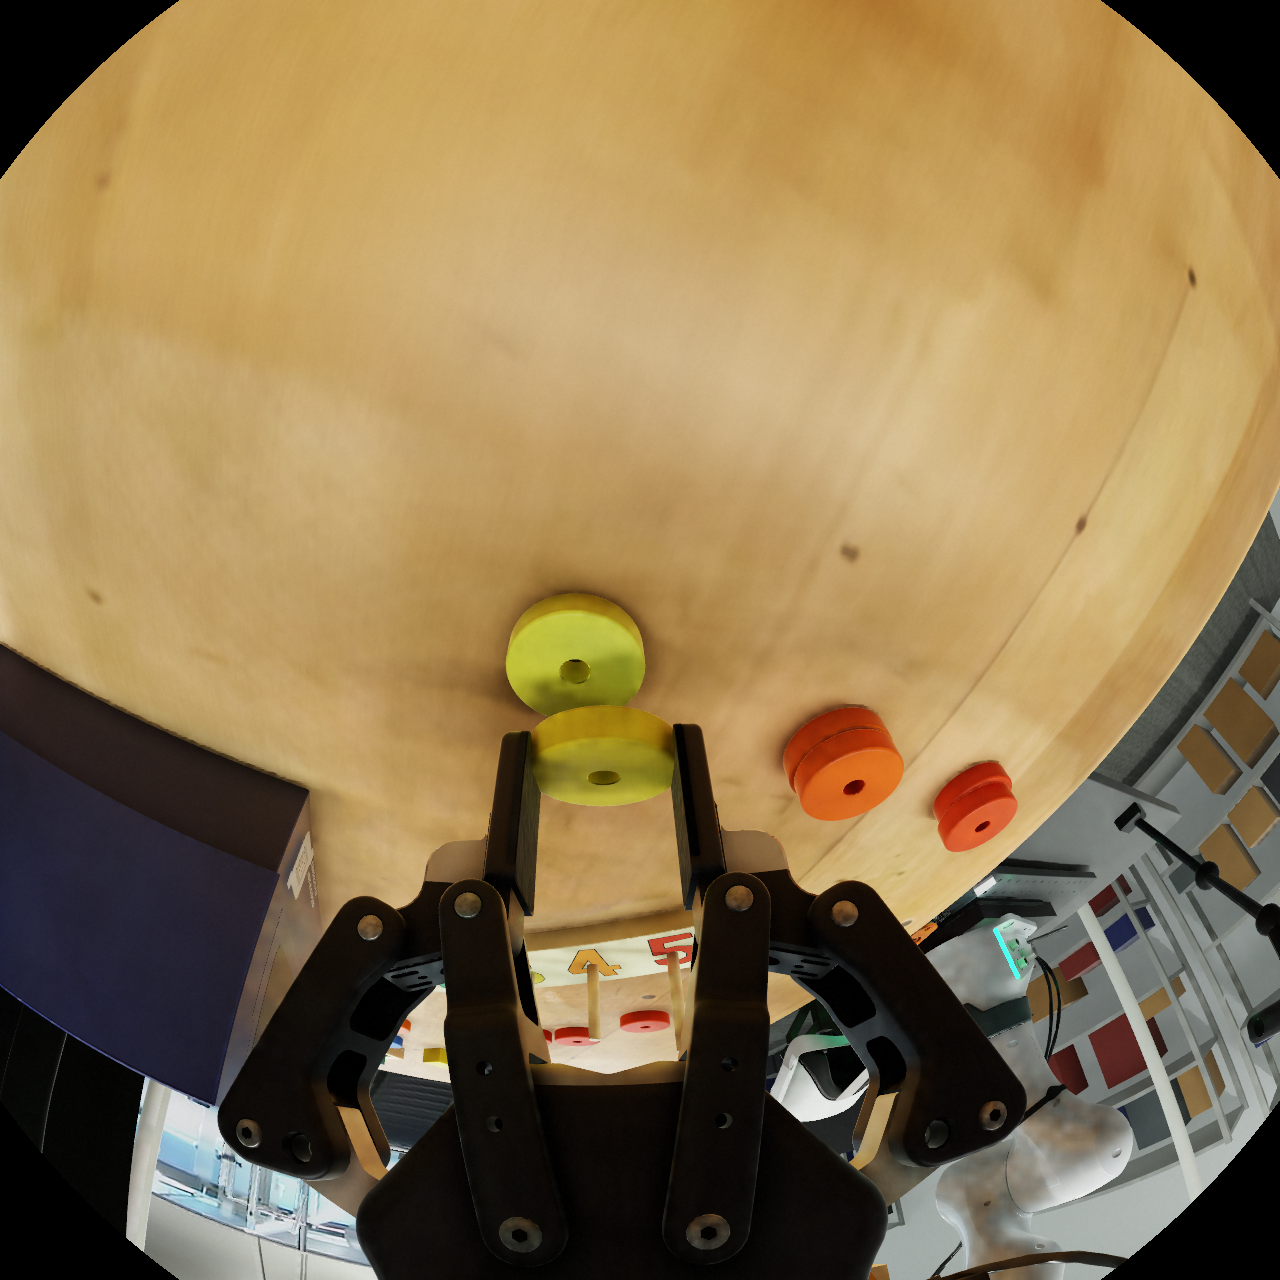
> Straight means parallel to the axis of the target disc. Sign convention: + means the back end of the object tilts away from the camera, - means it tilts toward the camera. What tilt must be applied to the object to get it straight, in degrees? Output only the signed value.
-15.5

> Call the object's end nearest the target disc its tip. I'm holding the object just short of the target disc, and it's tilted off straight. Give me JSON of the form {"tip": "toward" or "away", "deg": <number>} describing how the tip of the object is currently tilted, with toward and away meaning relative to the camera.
{"tip": "toward", "deg": 15.5}

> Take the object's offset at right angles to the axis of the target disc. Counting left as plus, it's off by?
-7.0 mm

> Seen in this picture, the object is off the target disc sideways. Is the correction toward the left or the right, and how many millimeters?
Toward the left, 7.0 mm

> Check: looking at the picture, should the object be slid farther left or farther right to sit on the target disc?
Farther left

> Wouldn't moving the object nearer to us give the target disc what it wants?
Yes
